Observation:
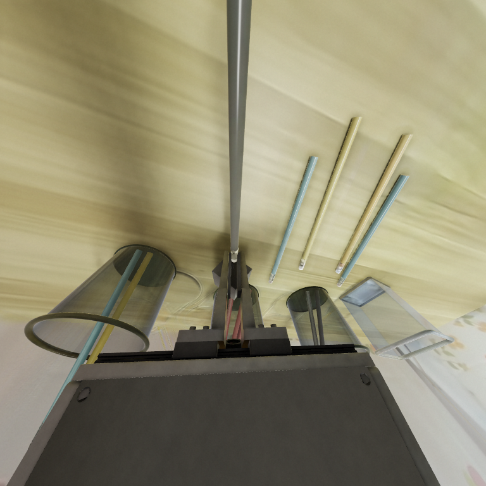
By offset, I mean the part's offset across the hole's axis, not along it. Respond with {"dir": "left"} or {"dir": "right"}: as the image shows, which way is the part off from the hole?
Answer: {"dir": "right"}

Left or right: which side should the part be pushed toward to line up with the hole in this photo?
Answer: left

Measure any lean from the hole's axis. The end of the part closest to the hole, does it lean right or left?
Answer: It leans right.

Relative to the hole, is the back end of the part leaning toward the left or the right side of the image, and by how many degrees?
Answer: Toward the left side, 2 degrees
